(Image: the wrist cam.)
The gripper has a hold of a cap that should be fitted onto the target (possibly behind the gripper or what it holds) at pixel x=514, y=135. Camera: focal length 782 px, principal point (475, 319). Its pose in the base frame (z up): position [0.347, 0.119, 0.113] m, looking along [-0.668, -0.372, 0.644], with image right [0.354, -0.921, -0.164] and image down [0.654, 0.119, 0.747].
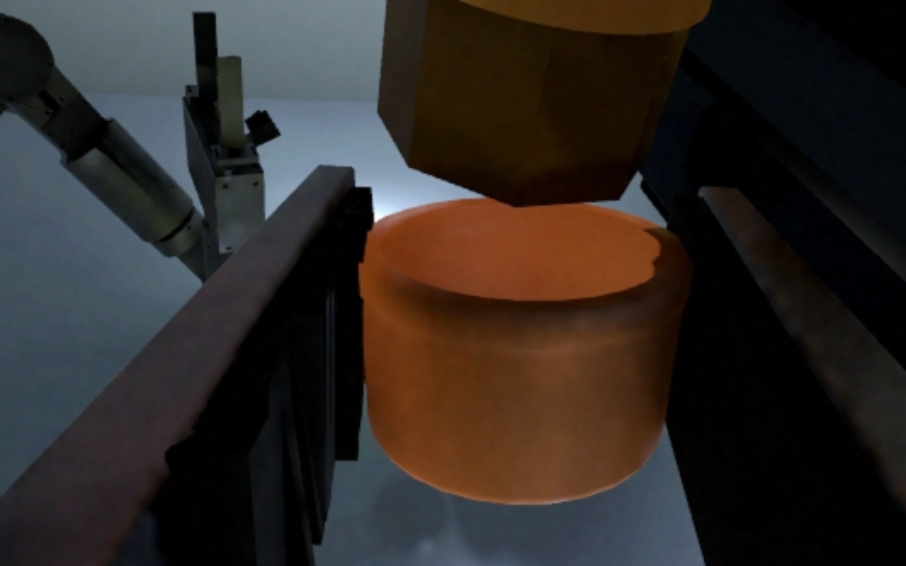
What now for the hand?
Swing the cap's rear end 10.4 degrees to the left and 14.4 degrees further from the camera, pivoting on its leading end. Move the cap 0.3 cm to the left and 0.7 cm further from the camera. Then push it straight on.

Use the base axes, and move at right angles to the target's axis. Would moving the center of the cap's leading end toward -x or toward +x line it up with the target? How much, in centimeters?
-x, 0.8 cm

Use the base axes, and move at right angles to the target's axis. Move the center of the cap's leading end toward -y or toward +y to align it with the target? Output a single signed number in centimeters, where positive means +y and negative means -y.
-0.1

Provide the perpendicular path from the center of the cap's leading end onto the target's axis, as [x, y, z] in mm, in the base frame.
[-7.6, -1.0, 0.0]

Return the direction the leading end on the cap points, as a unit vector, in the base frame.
[-0.30, 0.03, -0.95]

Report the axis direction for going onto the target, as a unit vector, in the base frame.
[0.00, 0.00, -1.00]

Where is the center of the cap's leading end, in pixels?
(522, 244)

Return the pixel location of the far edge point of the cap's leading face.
(536, 197)

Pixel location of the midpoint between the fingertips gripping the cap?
(519, 268)

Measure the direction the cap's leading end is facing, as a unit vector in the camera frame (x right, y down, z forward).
[0.02, -0.91, -0.42]

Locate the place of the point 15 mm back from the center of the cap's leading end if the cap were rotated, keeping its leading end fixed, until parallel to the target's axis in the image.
(493, 359)

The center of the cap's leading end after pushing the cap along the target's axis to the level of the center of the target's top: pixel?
(538, 178)

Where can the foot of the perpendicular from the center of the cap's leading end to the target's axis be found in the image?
(501, 198)
